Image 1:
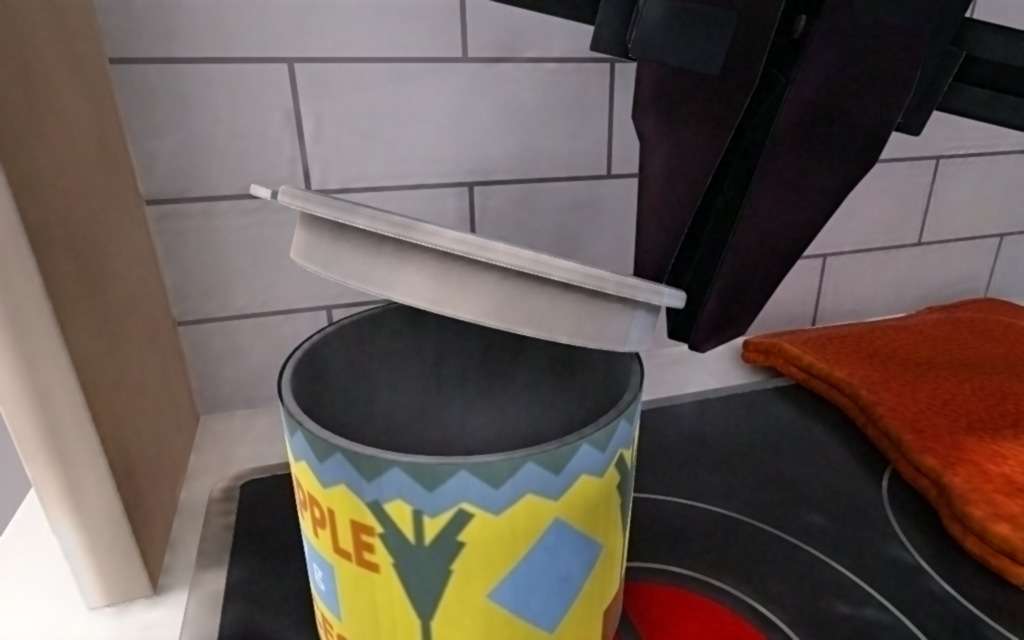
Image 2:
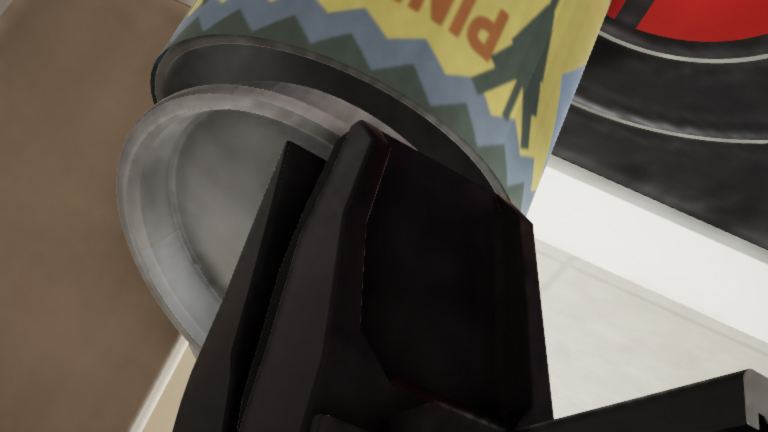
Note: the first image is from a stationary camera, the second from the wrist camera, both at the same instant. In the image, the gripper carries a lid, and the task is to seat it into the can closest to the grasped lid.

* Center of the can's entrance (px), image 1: (464, 357)
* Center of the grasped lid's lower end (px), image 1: (474, 299)
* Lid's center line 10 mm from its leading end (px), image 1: (489, 239)
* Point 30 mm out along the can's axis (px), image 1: (458, 188)
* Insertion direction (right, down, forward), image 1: [0.00, 0.92, 0.39]
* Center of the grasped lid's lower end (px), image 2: (324, 251)
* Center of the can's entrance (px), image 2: (328, 173)
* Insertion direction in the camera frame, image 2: [0.39, -0.82, 0.42]
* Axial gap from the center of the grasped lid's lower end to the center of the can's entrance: 12.8 mm
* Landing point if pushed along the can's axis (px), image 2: (358, 183)
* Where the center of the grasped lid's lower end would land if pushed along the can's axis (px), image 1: (475, 369)
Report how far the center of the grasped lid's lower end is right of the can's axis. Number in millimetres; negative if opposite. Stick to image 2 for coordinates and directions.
+4.9
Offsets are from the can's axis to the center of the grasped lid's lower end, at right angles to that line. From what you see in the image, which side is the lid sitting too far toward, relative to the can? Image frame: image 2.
The right
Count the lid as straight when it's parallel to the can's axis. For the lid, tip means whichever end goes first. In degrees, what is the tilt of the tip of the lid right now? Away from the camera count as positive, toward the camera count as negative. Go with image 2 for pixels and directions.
+18°
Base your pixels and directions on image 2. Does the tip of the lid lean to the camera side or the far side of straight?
It leans to the far side, by 18°.
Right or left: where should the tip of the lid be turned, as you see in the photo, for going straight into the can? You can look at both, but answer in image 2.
left
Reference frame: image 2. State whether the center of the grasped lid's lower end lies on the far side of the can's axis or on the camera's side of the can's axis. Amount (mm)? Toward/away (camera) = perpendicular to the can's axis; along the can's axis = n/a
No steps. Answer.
Camera's side, 1.4 mm
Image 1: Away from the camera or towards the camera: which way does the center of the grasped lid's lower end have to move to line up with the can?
Away
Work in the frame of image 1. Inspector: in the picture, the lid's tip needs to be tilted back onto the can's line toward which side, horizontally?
Right
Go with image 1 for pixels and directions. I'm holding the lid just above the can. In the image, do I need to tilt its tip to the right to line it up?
Yes
